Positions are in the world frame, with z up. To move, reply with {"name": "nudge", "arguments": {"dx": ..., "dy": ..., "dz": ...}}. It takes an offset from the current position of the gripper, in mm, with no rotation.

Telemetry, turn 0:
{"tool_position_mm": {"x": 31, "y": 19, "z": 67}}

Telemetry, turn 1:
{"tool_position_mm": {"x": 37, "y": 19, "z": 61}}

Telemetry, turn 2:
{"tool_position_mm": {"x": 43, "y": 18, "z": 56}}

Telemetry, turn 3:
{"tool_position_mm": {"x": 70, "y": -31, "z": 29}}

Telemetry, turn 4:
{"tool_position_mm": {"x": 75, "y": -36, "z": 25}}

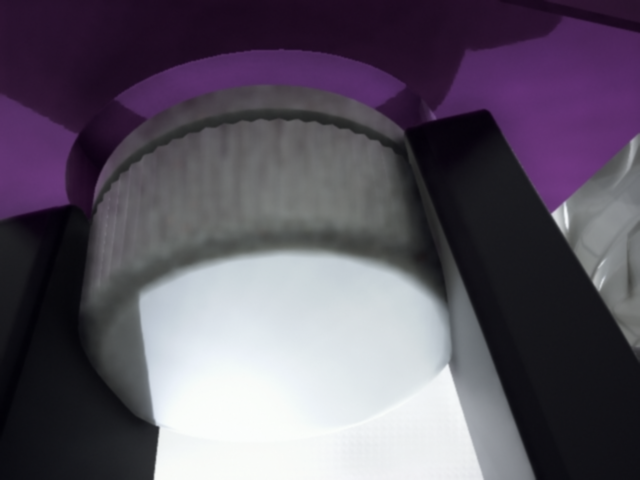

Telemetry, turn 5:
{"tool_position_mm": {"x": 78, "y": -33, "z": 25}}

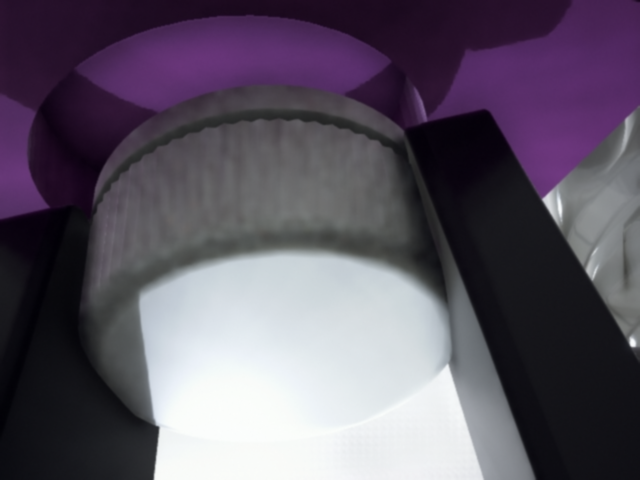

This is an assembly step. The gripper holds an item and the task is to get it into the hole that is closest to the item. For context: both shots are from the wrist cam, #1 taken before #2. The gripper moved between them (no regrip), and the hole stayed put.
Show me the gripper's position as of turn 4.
{"x": 75, "y": -36, "z": 25}

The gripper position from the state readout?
{"x": 78, "y": -33, "z": 25}

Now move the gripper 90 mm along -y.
{"name": "nudge", "arguments": {"dx": 0, "dy": -90, "dz": 0}}
